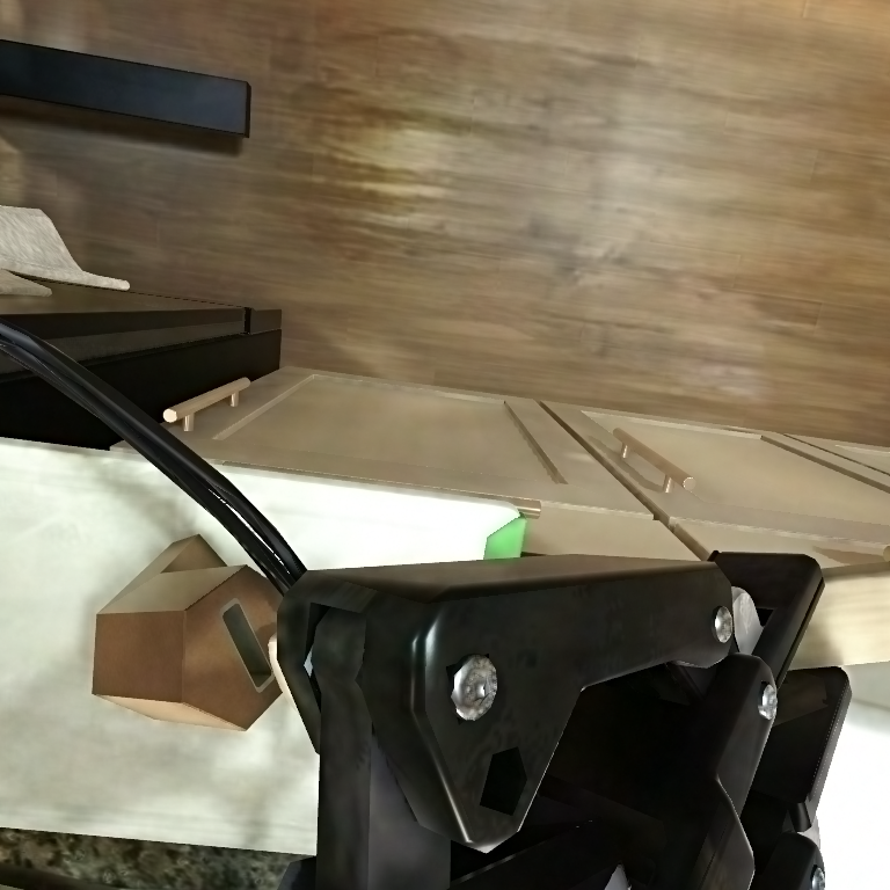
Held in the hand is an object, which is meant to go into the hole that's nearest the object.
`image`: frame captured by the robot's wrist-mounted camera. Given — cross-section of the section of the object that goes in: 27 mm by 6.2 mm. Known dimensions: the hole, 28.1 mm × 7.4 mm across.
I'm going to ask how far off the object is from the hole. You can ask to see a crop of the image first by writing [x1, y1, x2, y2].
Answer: [130, 550, 390, 810]
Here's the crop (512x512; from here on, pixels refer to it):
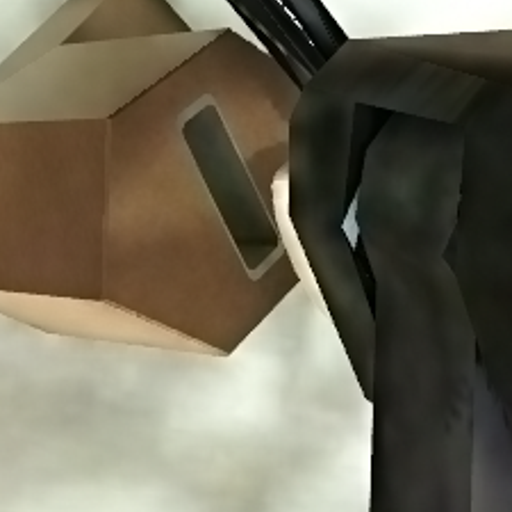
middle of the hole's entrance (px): (231, 187)
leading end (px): (294, 242)
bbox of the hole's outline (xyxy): [183, 104, 278, 268]
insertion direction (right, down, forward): [-0.83, 0.17, 0.53]
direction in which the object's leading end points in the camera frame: [-0.90, 0.23, 0.38]
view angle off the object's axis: 49°
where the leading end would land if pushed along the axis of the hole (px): (244, 240)
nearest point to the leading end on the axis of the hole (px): (280, 188)
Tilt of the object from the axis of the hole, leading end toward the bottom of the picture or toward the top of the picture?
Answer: down
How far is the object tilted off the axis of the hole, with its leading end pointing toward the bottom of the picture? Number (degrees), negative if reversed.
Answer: 6
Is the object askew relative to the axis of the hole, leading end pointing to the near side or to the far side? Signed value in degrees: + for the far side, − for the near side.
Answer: -8
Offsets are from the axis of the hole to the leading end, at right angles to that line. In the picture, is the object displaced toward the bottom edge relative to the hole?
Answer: Yes
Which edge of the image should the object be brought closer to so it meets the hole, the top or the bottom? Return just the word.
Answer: top
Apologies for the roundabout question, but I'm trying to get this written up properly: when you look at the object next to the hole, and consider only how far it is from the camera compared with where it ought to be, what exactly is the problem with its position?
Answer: It's too far from the camera
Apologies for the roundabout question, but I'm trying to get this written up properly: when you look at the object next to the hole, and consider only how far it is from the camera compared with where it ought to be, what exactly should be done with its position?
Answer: Move it closer to the camera
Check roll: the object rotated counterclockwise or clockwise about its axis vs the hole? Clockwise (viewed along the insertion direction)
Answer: clockwise
